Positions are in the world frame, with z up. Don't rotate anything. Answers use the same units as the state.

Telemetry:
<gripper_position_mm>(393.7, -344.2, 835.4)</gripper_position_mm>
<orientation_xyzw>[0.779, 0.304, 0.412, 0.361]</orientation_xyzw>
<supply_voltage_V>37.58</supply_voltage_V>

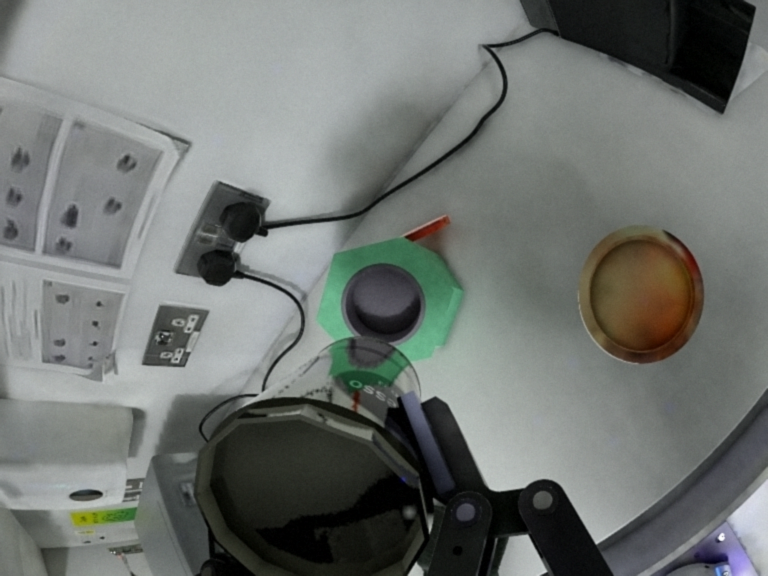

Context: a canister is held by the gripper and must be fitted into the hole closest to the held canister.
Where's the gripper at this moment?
(393.7, -344.2, 835.4)
